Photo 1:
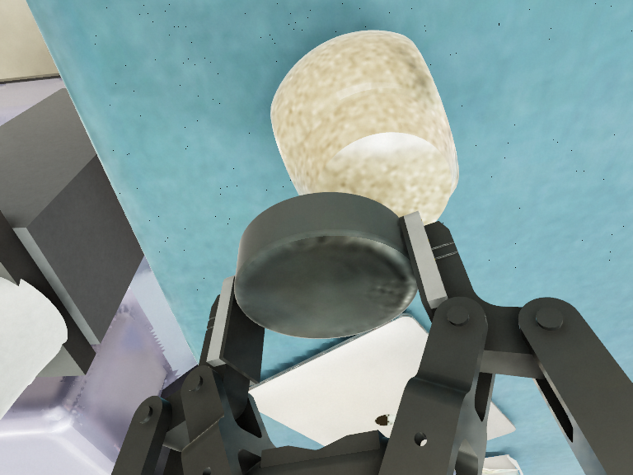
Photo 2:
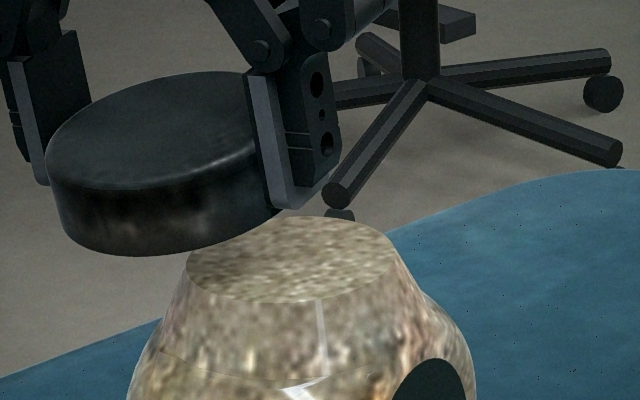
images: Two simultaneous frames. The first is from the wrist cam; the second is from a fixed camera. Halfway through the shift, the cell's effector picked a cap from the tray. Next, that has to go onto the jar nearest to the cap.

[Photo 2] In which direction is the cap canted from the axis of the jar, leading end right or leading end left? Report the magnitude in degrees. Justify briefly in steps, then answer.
Leading end at (184, 191)
10 mm back along its center line: (175, 157)
If it were straight, that would be at (180, 155)
The difference has a component of 5.0 px left
At about 3.89 px/mm, that's 5.0 / 3.89 = 1.3 mm
Its rear end leans asin(1.3 / 10) = 7° that way, so its leading end points right
So: 7° right
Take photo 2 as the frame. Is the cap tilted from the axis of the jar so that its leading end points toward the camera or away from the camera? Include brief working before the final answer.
If it were straight, the cap would be seen about 68° from end-on
It's seen about 63° from end-on
Its rear end leans 68 - 63 = 5° toward the camera, so its leading end points away from the camera
So: away
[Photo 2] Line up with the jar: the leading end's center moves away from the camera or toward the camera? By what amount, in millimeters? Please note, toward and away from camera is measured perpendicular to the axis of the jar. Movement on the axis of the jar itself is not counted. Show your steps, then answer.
Photo 2: leading end at (184, 191), jar at (290, 257)
Photo 1: leading end at (324, 255), jar at (382, 197)
Let g be the gap along the axis, d the offset away from photo 2's camera, and s the offset to the right in photo 2
s ≈ -25.8 mm
In photo 2 it looks 19.3 mm out along the axis: 0.91 g + 0.41 d + 0.01 s = 19.3
In photo 1 it looks 14.2 mm out along the axis: 0.57 g - 0.64 d - 0.51 s = 14.2
Solving: g = 15.9 mm, d = 12.5 mm
So: 12.5 mm toward
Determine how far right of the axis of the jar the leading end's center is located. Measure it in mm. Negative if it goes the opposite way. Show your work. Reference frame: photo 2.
Leading end at (184, 191), jar at (290, 257)
Gap along the axis ≈ 15.9 mm
Pushed straight on, it lands at (189, 247)
Its miss has a component of 99.3 px left
Scale that way ≈ 3.85 px/mm
Offset = 99.3 / 3.85 = 25.8 mm
So: -25.8
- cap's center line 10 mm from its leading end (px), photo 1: (325, 276)
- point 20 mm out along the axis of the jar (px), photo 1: (392, 228)
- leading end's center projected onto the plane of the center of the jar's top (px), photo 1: (322, 230)
